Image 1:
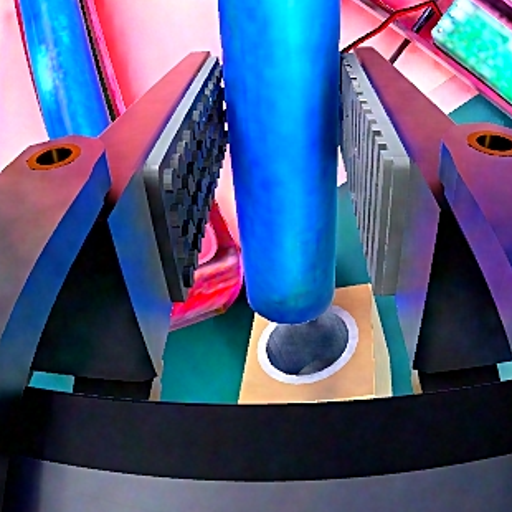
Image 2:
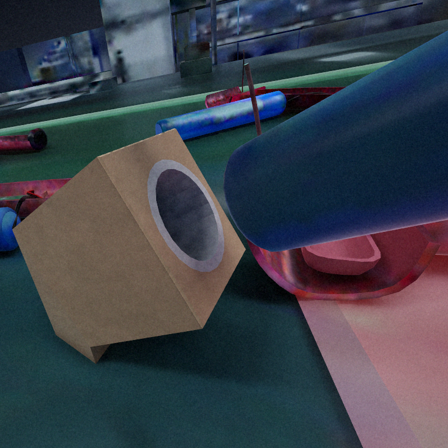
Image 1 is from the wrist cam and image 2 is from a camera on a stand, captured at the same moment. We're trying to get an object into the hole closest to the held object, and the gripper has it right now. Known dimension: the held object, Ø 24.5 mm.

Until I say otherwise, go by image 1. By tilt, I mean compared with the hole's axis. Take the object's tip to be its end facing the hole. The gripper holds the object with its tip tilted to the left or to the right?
The tip is tilted to the left.
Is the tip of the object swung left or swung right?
It's swung left.
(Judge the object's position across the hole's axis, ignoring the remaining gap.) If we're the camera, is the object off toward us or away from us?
away from us
